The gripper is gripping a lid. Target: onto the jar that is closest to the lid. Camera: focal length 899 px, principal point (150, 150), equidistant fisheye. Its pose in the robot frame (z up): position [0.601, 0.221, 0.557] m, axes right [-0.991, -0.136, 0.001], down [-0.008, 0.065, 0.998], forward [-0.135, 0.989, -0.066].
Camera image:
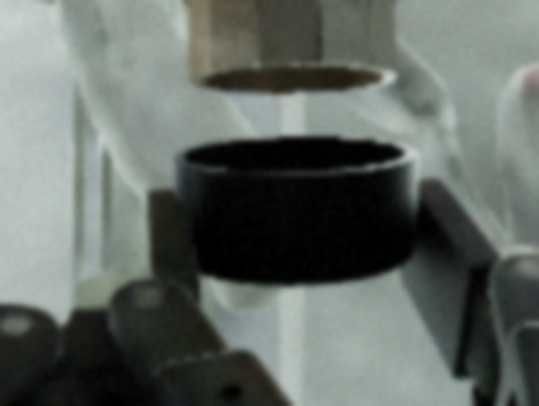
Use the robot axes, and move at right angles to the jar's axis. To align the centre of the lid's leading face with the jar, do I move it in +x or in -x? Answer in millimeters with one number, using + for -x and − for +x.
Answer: +0.7

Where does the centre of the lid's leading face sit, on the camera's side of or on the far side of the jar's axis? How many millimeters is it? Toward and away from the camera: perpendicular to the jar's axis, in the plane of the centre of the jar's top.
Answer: Can't tell exactly from this view: probably between 17.0 mm to the camera's side and 2.0 mm to the far side. I'd look again from closer, or from another side.

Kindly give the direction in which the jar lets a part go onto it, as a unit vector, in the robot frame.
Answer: [0.00, 0.00, -1.00]

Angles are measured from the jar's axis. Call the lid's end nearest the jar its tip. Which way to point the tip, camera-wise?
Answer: Away from the camera.

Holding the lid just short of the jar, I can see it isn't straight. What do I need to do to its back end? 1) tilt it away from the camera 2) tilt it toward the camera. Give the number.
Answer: 2

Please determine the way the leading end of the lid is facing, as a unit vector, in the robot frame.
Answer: [0.07, -0.20, -0.98]
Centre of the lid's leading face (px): (295, 152)
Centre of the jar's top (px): (293, 81)
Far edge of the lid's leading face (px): (294, 136)
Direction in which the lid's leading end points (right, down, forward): [-0.04, -0.99, -0.15]
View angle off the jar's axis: 82 degrees
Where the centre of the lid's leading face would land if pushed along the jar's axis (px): (293, 79)
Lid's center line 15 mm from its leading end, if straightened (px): (295, 235)
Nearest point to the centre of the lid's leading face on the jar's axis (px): (294, 153)
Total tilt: 12 degrees
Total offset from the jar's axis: 2.6 mm
